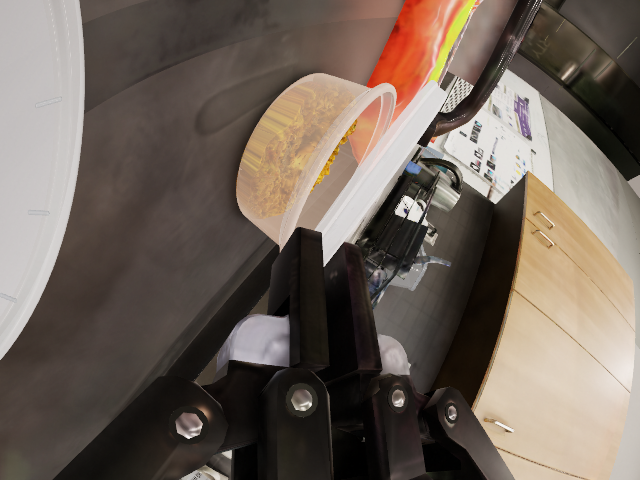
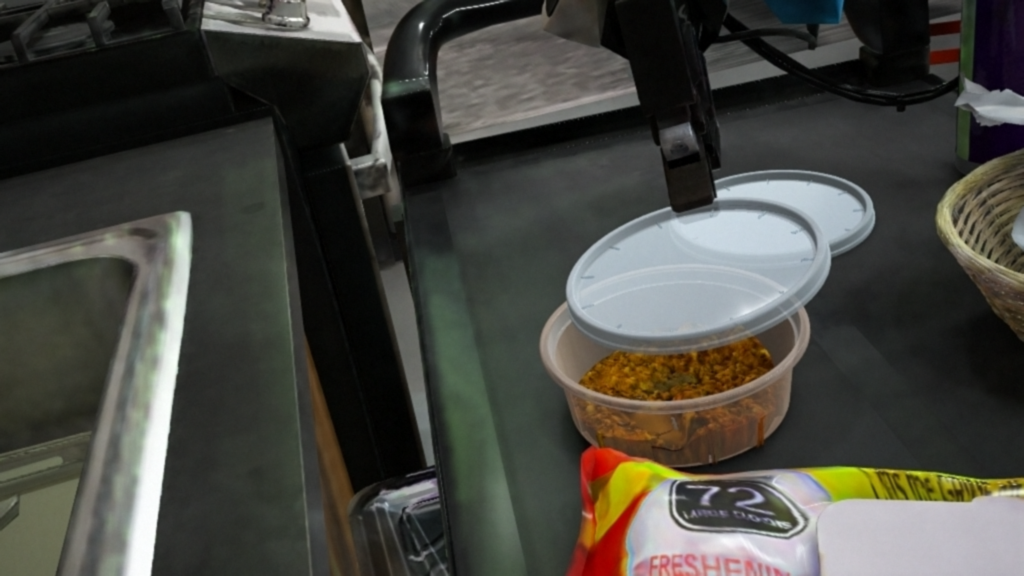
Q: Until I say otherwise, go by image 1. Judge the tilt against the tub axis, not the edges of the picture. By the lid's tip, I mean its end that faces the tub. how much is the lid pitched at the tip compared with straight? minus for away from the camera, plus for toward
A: +5.6°
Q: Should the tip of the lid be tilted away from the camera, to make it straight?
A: Yes
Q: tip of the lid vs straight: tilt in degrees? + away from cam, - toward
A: -5.6°
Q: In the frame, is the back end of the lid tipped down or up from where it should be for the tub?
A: down
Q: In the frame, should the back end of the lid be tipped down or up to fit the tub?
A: up
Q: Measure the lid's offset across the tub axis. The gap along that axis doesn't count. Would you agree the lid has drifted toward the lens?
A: Yes
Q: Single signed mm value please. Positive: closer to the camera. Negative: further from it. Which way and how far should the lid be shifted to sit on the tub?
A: -27.4
